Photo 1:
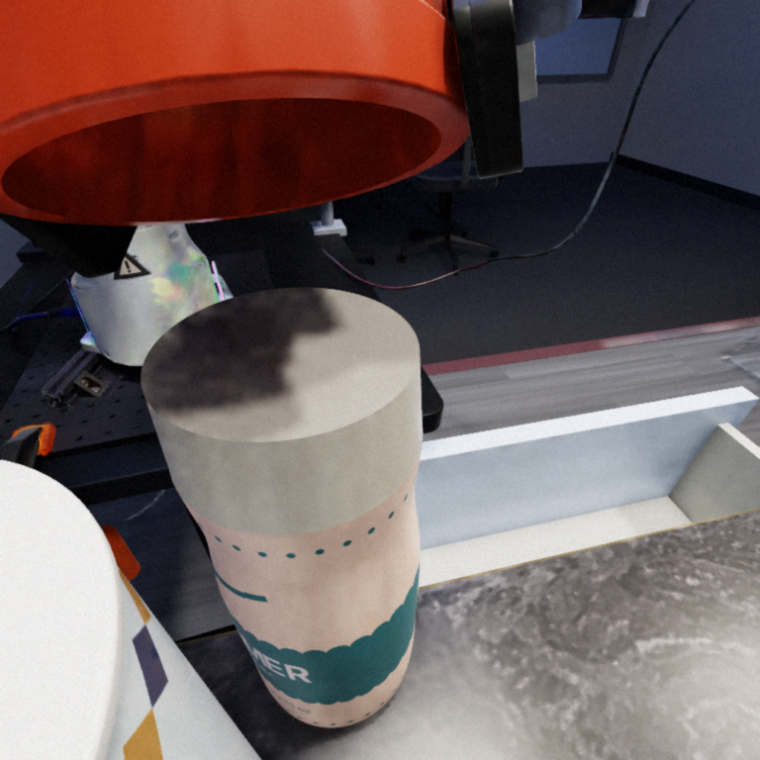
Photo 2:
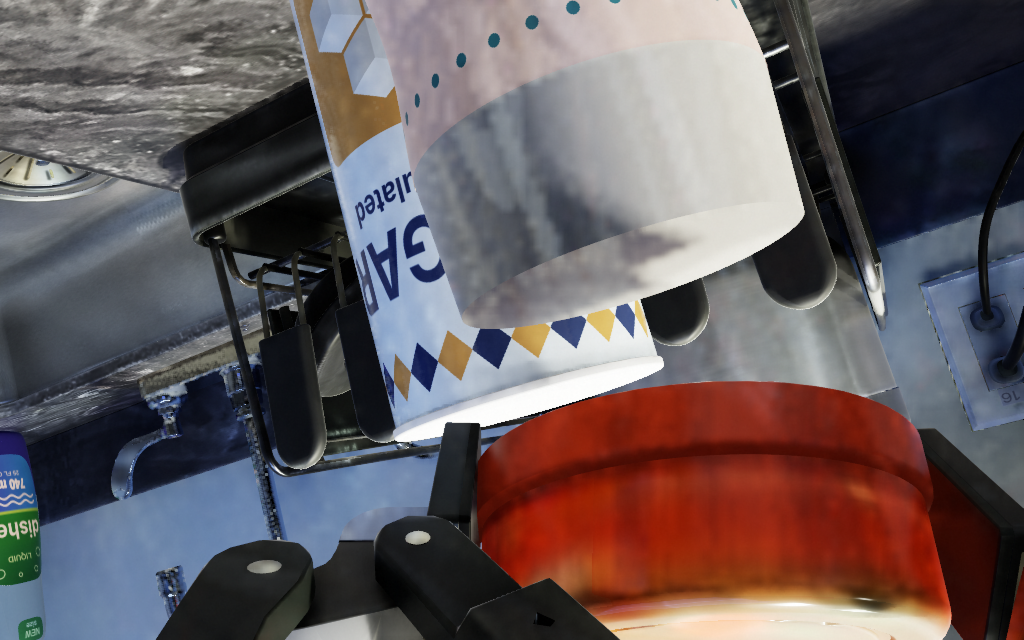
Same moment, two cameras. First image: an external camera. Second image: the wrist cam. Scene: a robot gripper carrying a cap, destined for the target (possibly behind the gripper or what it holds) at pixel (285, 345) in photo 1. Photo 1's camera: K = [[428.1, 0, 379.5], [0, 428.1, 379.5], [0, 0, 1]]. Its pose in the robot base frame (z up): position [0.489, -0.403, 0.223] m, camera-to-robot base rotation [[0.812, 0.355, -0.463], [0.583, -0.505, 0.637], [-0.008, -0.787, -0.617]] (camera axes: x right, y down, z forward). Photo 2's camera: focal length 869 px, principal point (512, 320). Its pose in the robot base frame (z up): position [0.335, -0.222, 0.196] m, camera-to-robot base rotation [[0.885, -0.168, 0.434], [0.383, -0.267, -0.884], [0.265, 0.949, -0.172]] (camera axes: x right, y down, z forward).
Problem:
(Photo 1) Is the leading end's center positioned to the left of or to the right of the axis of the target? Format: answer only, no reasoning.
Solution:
left
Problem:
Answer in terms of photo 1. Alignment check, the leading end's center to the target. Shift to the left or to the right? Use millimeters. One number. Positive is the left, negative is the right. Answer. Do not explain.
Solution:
-1.7
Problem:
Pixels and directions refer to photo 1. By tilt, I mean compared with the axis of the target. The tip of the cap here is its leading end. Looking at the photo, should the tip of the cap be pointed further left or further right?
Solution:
It should be pointed further left.
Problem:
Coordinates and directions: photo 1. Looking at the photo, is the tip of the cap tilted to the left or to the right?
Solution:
To the right.
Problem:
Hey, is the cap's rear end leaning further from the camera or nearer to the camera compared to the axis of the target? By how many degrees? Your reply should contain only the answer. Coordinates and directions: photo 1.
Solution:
25° further
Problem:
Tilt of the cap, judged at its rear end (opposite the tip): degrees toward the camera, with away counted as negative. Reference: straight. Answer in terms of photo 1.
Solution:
-25°
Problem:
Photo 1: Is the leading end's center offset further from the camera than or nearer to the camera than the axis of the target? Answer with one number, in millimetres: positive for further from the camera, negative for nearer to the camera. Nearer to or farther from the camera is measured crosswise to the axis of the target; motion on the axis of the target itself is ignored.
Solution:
-4.4
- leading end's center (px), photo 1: (247, 182)
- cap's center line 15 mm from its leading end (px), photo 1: (225, 84)
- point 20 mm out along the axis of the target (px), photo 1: (271, 263)
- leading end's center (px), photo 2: (689, 474)
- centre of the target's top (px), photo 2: (630, 274)
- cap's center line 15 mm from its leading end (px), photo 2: (699, 559)
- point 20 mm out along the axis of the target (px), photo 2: (663, 382)
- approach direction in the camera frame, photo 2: [-0.26, -0.95, 0.17]
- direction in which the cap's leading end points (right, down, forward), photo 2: [-0.01, -0.86, 0.52]
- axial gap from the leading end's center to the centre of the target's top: 36.5 mm
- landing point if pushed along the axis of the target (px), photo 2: (629, 280)
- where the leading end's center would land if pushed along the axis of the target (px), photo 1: (280, 356)
